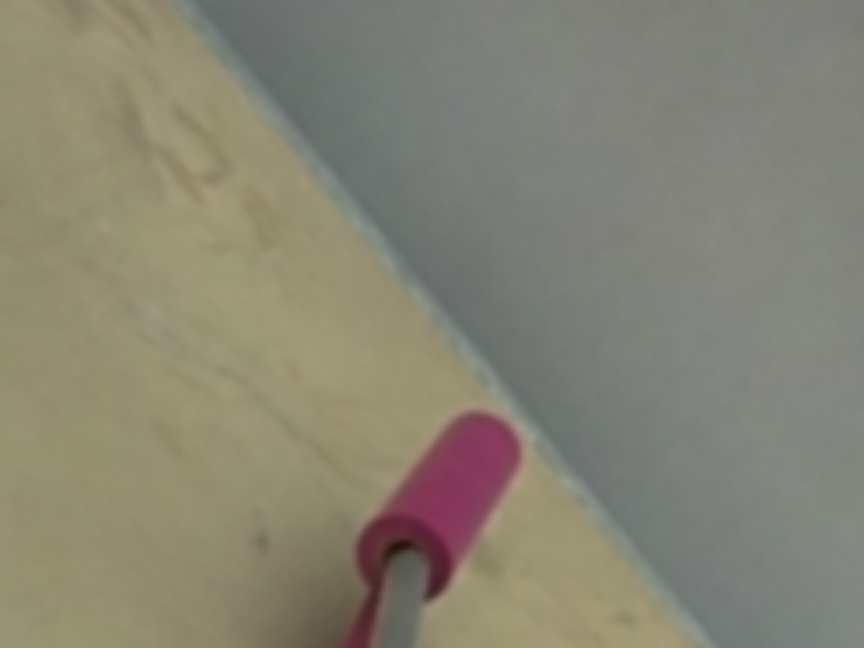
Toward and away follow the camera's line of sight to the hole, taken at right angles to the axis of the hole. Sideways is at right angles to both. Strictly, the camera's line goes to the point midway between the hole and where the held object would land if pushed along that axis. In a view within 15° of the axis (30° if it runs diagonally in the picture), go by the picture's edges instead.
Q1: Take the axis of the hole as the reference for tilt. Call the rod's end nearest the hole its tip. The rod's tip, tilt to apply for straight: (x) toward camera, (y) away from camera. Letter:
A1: x

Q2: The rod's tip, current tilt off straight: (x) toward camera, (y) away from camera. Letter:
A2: y

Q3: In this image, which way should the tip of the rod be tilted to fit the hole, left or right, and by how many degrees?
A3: Right, 10 degrees

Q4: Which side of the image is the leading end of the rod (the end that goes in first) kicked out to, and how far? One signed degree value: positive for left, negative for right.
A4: 10°

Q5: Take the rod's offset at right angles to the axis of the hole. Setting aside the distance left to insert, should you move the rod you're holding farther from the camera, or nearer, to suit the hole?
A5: Farther
